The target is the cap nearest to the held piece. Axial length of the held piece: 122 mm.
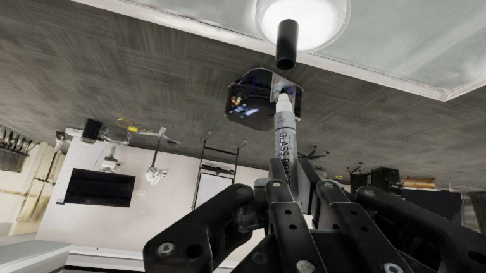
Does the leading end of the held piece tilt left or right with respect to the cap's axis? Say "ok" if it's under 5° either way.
Left
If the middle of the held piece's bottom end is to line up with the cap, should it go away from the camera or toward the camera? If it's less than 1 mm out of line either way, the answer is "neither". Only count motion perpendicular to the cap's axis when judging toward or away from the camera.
Toward
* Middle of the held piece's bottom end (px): (282, 88)
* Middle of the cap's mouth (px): (285, 64)
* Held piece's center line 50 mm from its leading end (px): (286, 147)
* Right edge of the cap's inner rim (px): (293, 64)
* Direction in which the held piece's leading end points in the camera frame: [0.01, -0.94, 0.34]
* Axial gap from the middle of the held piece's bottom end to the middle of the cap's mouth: 15.7 mm
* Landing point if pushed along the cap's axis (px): (284, 71)
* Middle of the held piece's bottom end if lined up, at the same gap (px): (283, 81)
